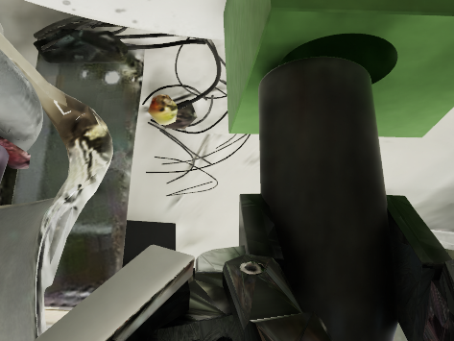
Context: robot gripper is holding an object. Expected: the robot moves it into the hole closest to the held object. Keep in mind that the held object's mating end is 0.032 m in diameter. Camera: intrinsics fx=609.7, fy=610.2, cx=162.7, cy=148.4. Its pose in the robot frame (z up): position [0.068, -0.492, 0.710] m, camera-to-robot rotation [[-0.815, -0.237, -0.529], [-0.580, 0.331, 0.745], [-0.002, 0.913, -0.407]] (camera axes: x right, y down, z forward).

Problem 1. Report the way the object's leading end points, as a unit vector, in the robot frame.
[-0.02, -0.02, -1.00]

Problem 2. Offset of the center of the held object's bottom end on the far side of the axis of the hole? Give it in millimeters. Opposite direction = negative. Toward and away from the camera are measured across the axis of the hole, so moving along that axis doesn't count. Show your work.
Leading end at [313, 84], hole at [336, 66]
Gap along the axis ≈ 3.0 mm
Pushed straight in, it lands at [312, 75]
Its miss has a component of 4.7 px away from the camera
Scale that way ≈ 1.76 px/mm
Offset = 4.7 / 1.76 = 2.7 mm
Answer: 2.7

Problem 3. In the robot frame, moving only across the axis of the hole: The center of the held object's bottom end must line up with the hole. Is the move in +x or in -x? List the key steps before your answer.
Move right ≈ 6.9 mm, along [-0.61, -0.79, 0.00]
Move away from the camera ≈ -2.7 mm, along [-0.79, 0.61, 0.00]
x: 6.9 × -0.61 + -2.7 × -0.79 = -2.1 mm
Answer: -x

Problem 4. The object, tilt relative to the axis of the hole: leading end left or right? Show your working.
Leading end at [313, 84]
50 mm back along its center line: [326, 254]
If it were straight, that would be at [332, 254]
The difference has a component of 6.7 px left
At about 4.04 px/mm, that's 6.7 / 4.04 = 1.7 mm
Its tail end leans asin(1.7 / 50) = 2° that way, so its leading end points right
Answer: right

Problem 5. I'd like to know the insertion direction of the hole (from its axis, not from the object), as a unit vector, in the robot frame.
[0.00, 0.00, -1.00]

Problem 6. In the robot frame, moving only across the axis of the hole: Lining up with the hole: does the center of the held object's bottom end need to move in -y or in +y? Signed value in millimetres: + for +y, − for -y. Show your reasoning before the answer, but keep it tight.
Move right ≈ 6.9 mm, along [-0.61, -0.79, 0.00]
Move away from the camera ≈ -2.7 mm, along [-0.79, 0.61, 0.00]
y: 6.9 × -0.79 + -2.7 × 0.61 = -7.1 mm
Answer: -7.1

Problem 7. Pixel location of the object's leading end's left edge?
[258, 90]

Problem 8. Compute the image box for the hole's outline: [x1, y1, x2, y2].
[277, 33, 397, 95]

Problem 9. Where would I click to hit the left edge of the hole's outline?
[278, 75]

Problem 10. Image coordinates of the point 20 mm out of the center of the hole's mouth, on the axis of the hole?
[344, 130]

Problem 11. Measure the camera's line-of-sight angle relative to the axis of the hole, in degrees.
60

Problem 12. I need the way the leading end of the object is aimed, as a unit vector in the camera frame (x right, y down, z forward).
[0.03, -0.91, 0.40]
